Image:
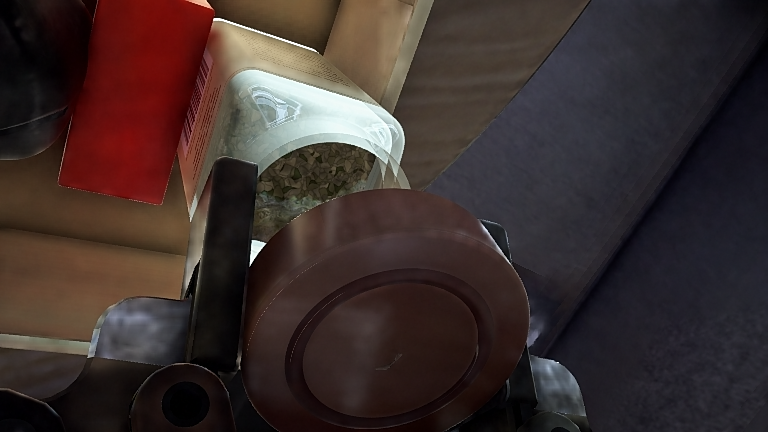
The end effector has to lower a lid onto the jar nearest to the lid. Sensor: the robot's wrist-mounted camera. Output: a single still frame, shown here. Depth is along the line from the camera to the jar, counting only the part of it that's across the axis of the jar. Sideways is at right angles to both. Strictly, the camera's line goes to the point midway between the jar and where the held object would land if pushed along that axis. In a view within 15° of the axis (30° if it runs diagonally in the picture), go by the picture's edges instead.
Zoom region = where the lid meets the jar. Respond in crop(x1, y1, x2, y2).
crop(160, 22, 570, 432)
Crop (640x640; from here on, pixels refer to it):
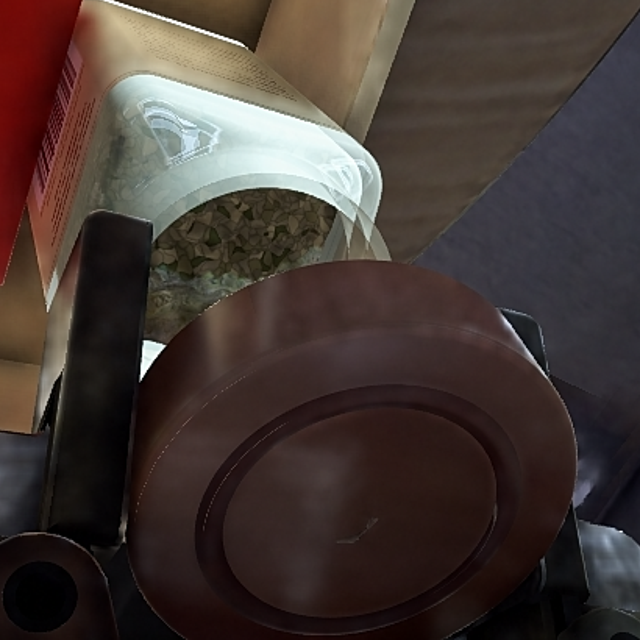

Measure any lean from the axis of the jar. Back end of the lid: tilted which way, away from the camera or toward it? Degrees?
Away from the camera, 3°

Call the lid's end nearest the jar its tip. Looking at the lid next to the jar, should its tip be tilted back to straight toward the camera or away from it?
Its tip should be tilted back away from the camera.

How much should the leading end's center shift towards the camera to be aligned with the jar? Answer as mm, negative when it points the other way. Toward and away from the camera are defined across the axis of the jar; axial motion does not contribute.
0.7

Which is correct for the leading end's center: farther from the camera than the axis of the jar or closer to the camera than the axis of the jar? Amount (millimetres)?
farther, 0.7 mm

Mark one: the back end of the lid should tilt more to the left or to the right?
right

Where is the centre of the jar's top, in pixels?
(257, 314)

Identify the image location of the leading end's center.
(334, 439)

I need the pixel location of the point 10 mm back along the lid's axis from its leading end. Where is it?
(356, 503)

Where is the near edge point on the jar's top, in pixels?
(185, 194)

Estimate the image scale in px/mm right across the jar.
7.7

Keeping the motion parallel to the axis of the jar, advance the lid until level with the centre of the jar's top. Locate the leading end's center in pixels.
(261, 317)

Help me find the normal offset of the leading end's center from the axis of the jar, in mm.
0.7 mm
